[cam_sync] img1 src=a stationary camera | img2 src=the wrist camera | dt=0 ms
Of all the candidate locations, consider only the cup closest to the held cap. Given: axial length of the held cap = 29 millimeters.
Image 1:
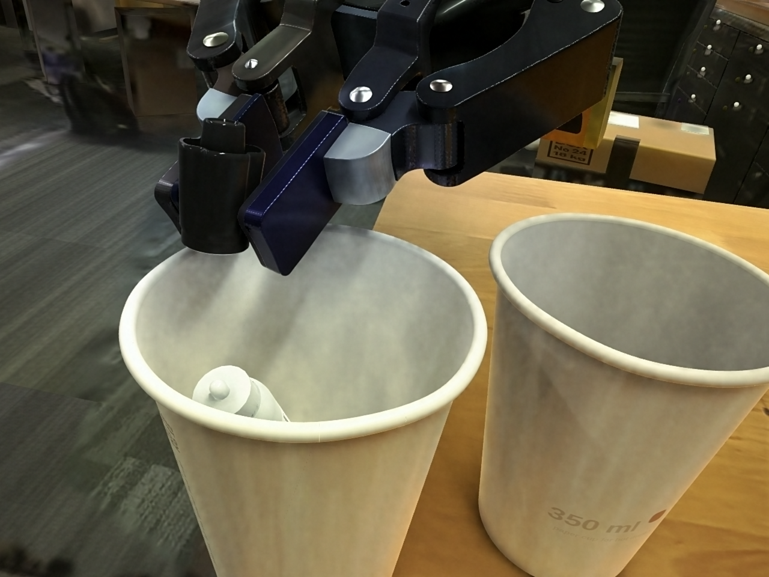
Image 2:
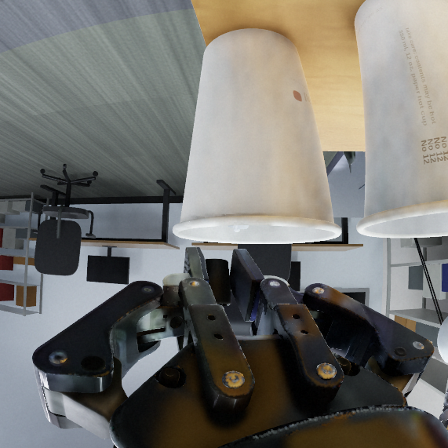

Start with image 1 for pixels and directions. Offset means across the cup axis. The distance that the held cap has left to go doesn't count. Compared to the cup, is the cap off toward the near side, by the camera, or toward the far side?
Toward the far side, 5 mm.
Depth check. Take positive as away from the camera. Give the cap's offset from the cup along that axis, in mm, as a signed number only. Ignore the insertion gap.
+5
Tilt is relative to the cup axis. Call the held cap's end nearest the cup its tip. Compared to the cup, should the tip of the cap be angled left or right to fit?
Right.
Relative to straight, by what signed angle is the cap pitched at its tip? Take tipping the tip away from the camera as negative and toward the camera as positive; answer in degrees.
+9°
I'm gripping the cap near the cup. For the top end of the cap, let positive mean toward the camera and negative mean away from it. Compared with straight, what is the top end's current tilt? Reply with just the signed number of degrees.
-9
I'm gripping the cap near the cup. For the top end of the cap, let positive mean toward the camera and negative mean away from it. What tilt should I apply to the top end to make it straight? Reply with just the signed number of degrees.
9
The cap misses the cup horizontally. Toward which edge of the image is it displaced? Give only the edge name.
left
